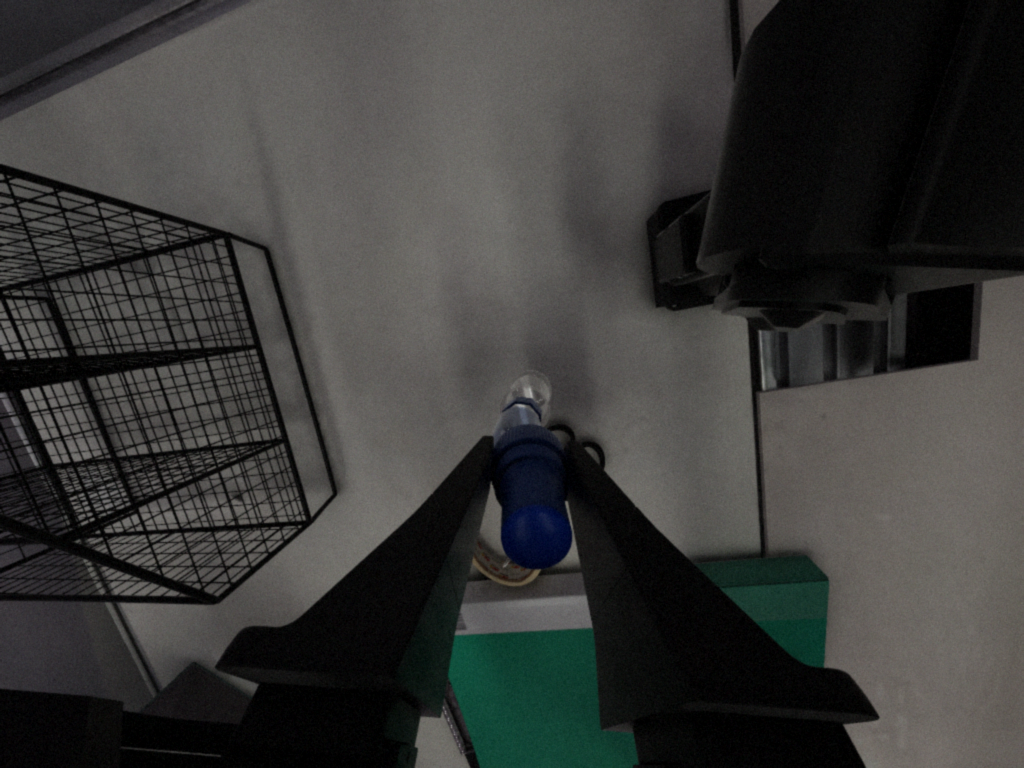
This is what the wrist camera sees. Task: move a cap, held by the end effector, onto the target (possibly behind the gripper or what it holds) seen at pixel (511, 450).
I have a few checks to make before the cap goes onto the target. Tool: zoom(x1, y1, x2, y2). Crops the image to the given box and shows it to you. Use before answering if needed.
zoom(460, 420, 630, 590)
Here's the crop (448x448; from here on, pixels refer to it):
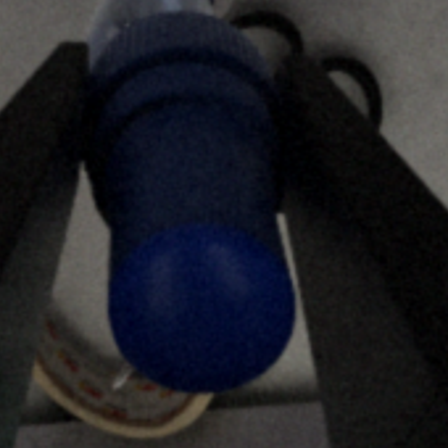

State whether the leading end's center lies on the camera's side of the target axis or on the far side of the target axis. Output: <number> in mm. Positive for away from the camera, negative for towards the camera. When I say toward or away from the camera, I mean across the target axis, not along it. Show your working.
Leading end at (180, 99), target at (135, 81)
Gap along the axis ≈ 7.4 mm
Pushed straight on, it lands at (183, 79)
Its miss has a component of 14.6 px towards the camera
Scale that way ≈ 5.88 px/mm
Offset = 14.6 / 5.88 = 2.5 mm
Final answer: -2.5

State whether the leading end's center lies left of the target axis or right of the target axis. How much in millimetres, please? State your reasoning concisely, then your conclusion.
Leading end at (180, 99), target at (135, 81)
Gap along the axis ≈ 7.4 mm
Pushed straight on, it lands at (183, 79)
Its miss has a component of 46.1 px right
Scale that way ≈ 6.37 px/mm
Offset = 46.1 / 6.37 = 7.2 mm
Final answer: right, 7.2 mm

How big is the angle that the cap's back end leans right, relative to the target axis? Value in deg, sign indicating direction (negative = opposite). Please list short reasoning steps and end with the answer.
Leading end at (180, 99)
30 mm back along its center line: (192, 220)
If it were straight, that would be at (158, 219)
The difference has a component of 33.1 px right
At about 9.12 px/mm, that's 33.1 / 9.12 = 3.6 mm
Its back end leans asin(3.6 / 30) = 7° that way, so its leading end points left
Final answer: 7

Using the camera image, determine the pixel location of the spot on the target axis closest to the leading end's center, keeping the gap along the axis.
(129, 102)

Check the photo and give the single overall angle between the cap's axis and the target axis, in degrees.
7 deg
